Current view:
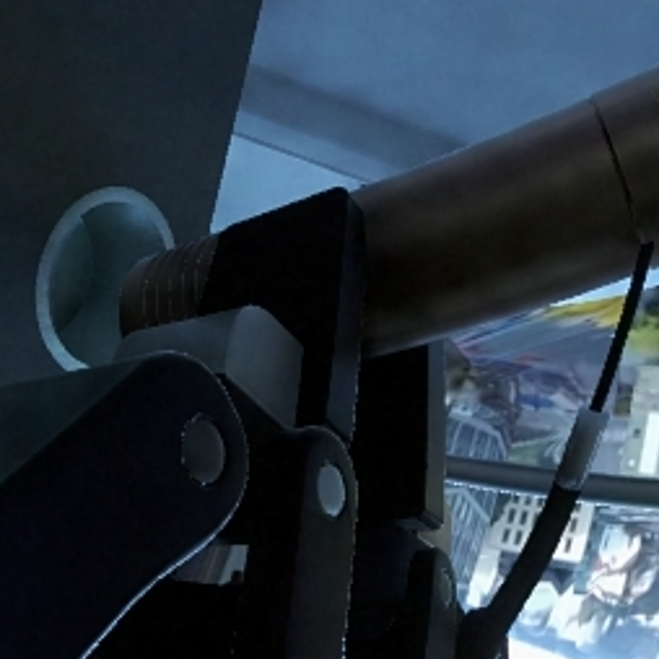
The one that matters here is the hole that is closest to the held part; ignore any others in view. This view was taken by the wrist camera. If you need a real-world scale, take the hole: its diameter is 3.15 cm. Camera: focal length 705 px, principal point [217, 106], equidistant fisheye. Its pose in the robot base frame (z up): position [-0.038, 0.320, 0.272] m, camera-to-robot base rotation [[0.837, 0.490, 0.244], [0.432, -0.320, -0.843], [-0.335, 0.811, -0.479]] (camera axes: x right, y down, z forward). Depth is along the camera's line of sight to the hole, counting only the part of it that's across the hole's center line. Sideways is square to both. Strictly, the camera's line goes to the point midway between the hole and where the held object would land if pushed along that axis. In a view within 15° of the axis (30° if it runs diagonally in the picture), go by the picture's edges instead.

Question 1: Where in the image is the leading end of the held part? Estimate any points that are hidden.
[169, 330]
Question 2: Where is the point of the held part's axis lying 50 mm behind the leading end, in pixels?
[437, 250]
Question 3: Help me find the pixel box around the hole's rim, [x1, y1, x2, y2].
[47, 201, 169, 367]
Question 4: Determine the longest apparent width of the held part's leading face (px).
153 px
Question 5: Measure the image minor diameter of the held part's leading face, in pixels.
94 px
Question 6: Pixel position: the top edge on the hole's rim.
[131, 203]
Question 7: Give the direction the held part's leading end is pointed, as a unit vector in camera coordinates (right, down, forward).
[-0.81, 0.38, 0.46]
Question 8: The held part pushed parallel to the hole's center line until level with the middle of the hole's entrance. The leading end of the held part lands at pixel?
[121, 319]
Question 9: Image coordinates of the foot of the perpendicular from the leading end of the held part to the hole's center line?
[162, 295]
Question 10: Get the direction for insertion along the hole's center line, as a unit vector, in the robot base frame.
[-0.51, -0.86, 0.00]
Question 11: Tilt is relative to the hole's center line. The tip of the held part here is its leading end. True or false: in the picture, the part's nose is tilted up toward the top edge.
False
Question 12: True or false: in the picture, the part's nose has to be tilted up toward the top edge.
True
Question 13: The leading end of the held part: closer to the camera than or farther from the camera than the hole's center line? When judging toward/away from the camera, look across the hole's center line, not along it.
farther
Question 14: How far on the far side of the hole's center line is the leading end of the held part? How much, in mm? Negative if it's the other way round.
4.0
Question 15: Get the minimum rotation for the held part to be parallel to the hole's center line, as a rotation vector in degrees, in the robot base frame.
[18, -11, -6]
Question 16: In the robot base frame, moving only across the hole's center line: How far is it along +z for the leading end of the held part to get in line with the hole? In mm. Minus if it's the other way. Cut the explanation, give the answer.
-4.7
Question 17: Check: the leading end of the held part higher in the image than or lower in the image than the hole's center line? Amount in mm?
lower, 5.9 mm
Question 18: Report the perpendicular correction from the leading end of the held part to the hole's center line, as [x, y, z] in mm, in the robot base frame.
[-4.6, 2.7, -4.7]
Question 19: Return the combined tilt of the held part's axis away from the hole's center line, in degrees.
22°
